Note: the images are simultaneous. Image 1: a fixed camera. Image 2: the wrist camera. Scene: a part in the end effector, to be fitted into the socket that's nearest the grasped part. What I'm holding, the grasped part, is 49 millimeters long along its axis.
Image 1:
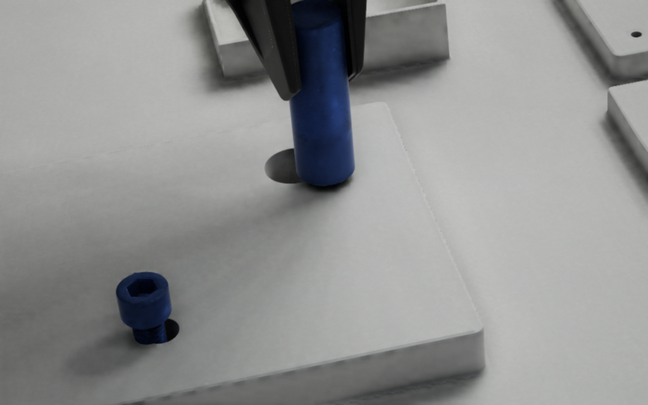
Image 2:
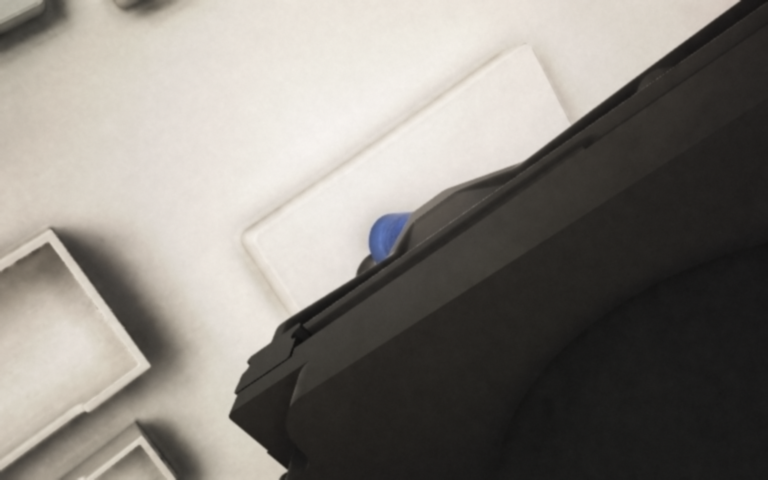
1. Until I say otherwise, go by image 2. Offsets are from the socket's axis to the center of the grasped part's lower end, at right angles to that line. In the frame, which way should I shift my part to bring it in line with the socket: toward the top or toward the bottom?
bottom
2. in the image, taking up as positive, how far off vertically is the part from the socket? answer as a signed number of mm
+10.8 mm
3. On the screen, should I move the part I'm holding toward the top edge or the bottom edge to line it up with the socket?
bottom
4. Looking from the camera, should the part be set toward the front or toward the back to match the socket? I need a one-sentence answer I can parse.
It should be set toward the front.
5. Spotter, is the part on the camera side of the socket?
No
